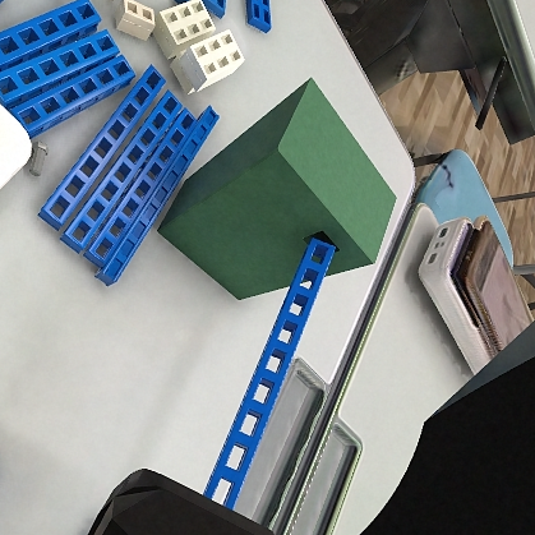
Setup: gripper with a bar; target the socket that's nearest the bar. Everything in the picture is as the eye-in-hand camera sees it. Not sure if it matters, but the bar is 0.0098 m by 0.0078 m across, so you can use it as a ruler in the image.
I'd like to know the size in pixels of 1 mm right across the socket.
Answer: 2.6
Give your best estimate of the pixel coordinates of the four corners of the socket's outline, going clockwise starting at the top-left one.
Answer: [302, 238], [322, 230], [340, 250], [319, 257]
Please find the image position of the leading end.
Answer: [320, 247]
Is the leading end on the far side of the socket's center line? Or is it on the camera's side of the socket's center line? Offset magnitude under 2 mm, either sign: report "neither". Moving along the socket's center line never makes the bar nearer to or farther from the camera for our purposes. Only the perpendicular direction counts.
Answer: camera's side
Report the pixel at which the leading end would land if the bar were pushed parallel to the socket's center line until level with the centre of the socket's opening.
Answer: [323, 240]
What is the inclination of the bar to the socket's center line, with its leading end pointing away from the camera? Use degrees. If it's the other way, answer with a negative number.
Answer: 0
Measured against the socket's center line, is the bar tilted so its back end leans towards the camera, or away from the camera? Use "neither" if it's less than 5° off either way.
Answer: neither
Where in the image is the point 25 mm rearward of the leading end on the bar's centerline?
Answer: [299, 300]
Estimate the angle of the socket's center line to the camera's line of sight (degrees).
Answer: 51
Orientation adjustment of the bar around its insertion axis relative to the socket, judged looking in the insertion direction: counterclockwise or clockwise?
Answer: clockwise
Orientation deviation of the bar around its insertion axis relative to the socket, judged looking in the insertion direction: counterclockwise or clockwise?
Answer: counterclockwise
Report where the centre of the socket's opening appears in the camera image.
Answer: [321, 244]
